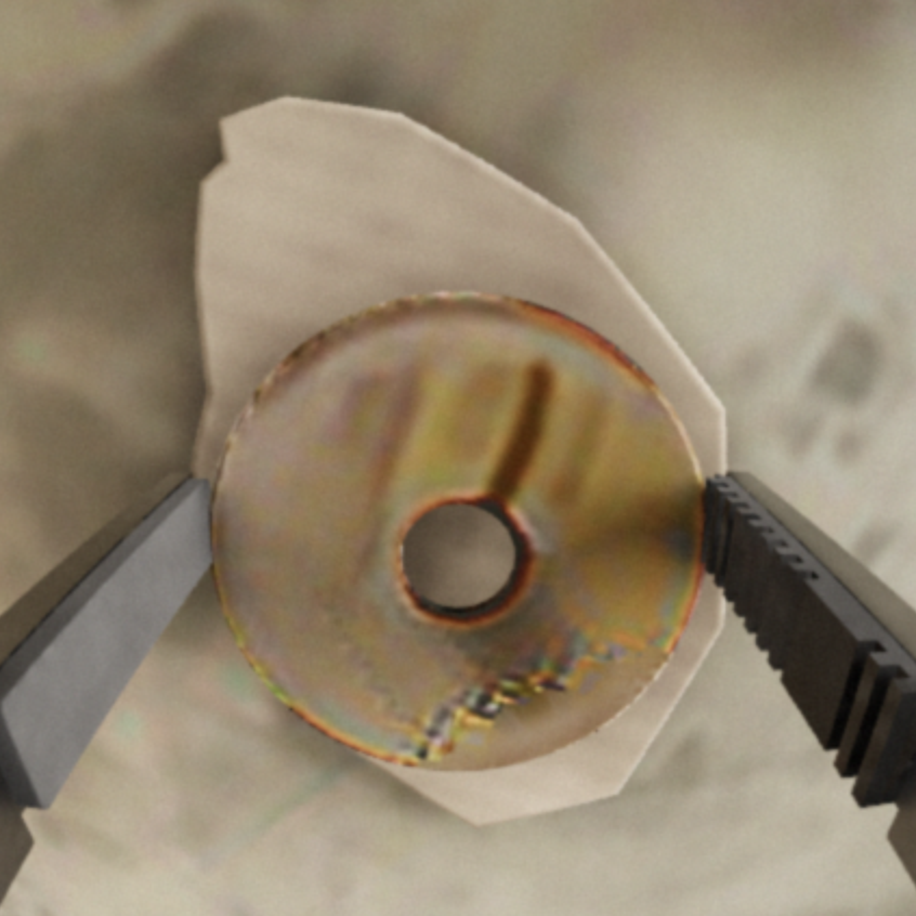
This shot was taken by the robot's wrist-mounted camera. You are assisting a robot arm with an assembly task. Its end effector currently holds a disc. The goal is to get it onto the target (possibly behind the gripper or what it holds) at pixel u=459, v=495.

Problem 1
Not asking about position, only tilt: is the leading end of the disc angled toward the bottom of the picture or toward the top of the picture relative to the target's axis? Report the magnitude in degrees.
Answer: 0 deg

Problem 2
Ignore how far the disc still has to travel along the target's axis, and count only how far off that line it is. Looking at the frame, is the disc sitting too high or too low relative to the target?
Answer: Too low

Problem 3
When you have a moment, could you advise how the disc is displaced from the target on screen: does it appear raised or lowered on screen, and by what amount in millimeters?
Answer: Lowered, 4.3 mm

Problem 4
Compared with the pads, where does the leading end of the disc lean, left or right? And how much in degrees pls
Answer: Can't tell exactly from this view: somewhere between 29 deg left and 6 deg right. A closer look or another angle would help.

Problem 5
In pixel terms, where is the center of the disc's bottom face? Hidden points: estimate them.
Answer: (457, 555)

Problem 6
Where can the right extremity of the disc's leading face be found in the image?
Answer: (703, 551)

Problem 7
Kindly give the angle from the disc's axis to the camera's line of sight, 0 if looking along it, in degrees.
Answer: 19 deg

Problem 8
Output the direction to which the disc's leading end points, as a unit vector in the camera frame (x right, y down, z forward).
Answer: [-0.05, -0.33, 0.94]

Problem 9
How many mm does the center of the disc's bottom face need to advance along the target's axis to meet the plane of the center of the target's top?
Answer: Hard to tell when looking along the axis: probably 8 to 20 mm. A look from the side would settle it.

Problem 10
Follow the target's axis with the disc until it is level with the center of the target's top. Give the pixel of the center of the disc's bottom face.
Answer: (459, 521)
